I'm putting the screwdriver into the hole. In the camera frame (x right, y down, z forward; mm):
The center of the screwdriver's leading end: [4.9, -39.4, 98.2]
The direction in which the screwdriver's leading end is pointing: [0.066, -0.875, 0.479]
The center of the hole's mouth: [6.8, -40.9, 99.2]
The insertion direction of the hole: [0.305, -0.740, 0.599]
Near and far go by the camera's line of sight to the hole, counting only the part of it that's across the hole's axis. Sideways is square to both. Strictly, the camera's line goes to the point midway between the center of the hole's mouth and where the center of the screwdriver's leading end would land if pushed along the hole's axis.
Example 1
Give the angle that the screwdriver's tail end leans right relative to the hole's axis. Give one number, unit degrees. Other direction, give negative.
+17
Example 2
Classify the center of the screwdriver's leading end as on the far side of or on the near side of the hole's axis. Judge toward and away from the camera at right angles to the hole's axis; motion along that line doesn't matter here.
far side
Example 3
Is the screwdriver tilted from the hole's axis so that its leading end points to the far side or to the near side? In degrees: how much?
near side, 4°
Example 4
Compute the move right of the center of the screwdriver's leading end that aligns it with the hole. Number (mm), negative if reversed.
+1.1
